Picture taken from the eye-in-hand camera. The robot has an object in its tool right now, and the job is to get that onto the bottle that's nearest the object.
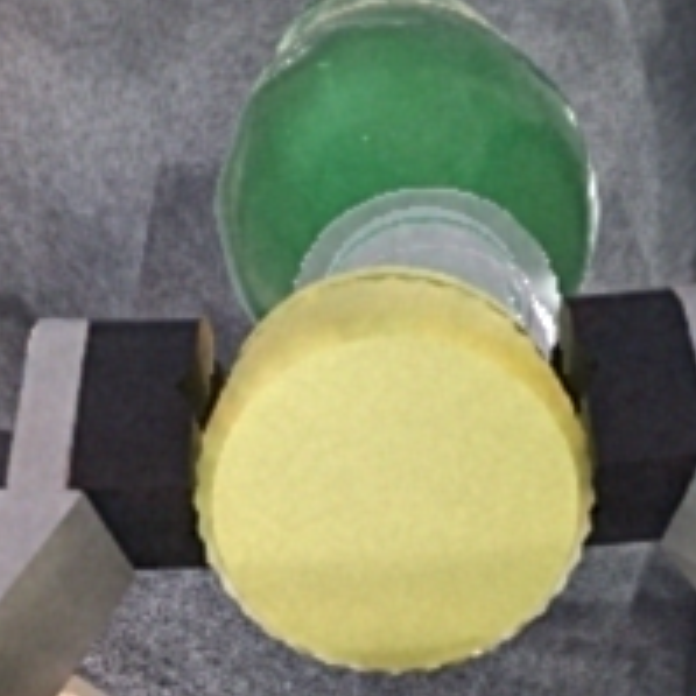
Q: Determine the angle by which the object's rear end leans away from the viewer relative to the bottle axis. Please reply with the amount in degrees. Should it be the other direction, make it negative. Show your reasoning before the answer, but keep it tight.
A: If it were straight, the object would be seen about 28° from end-on
It's seen about 18° from end-on
Its rear end leans 28 - 18 = 10° toward the viewer, so its leading end points away from the viewer
So: -10
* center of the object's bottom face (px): x=390, y=433
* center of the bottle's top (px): x=435, y=380
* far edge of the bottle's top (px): x=446, y=482
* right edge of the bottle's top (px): x=554, y=364
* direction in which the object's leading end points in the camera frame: [-0.03, 0.00, 1.00]
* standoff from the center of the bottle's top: 17.2 mm
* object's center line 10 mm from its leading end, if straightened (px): x=394, y=489
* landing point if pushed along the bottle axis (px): x=385, y=358
